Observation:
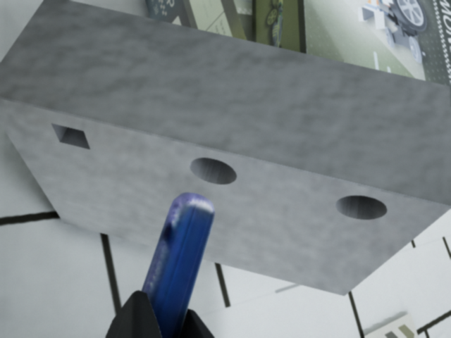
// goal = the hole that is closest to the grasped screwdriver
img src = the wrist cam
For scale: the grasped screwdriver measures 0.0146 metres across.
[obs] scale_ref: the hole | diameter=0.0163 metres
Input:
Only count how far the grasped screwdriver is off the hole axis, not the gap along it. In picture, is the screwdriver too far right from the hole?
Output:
No
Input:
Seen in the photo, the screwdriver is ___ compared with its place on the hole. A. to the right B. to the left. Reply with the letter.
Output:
B
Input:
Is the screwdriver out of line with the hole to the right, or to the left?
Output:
left
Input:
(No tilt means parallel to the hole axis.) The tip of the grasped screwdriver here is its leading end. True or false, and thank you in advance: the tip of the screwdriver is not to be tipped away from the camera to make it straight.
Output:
False
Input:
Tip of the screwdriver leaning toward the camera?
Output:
Yes
